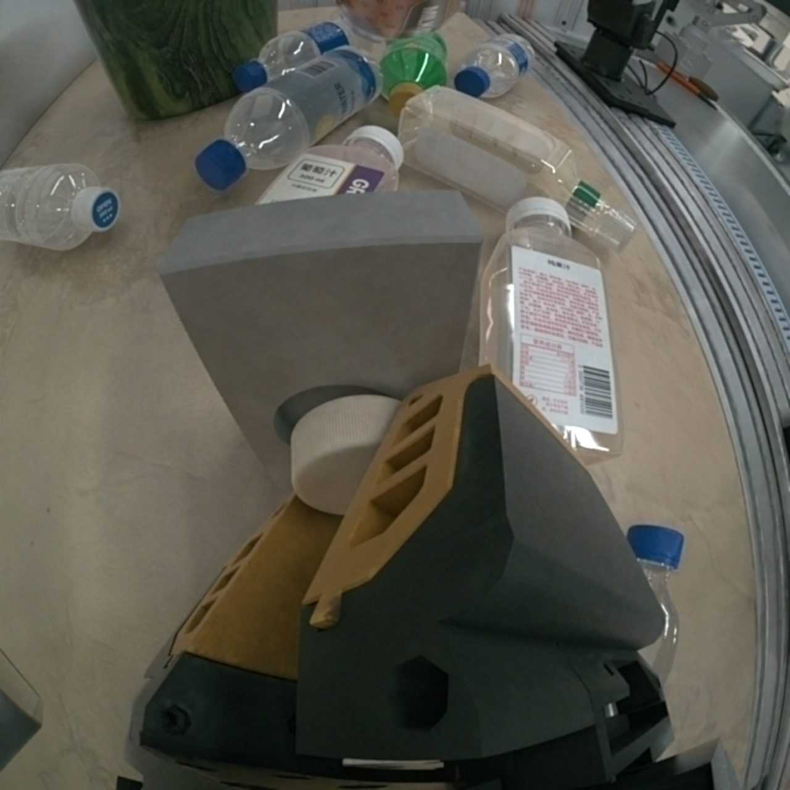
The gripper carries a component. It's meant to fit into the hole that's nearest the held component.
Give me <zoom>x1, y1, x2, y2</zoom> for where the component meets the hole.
<zoom>180, 240, 510, 570</zoom>
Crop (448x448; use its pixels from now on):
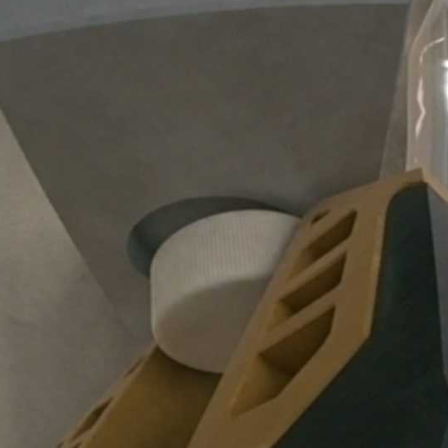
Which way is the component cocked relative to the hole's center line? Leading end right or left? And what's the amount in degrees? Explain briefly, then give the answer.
Leading end at [243, 272]
10 mm back along its center line: [248, 316]
If it were straight, that would be at [245, 319]
The difference has a component of 3.0 px right
At about 5.42 px/mm, that's 3.0 / 5.42 = 0.6 mm
Its rear end leans asin(0.6 / 10) = 3° that way, so its leading end points left
So: left, 3°
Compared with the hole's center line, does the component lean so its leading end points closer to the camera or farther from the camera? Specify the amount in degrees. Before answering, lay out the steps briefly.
Leading end at [243, 272]
10 mm back along its center line: [248, 316]
If it were straight, that would be at [245, 319]
The difference has a component of 2.4 px closer to the camera
At about 2.32 px/mm, that's 2.4 / 2.32 = 1.0 mm
Its rear end leans asin(1.0 / 10) = 6° that way, so its leading end points farther from the camera
So: farther, 6°
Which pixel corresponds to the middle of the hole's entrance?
[218, 253]
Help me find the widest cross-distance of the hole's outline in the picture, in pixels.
184 px
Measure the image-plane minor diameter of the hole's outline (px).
100 px
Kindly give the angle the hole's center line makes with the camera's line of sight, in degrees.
57°
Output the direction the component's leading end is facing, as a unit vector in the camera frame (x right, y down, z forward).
[-0.15, -0.73, 0.67]
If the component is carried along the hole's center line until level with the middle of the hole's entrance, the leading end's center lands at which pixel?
[242, 253]
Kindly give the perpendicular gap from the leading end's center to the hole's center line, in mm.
4.9 mm
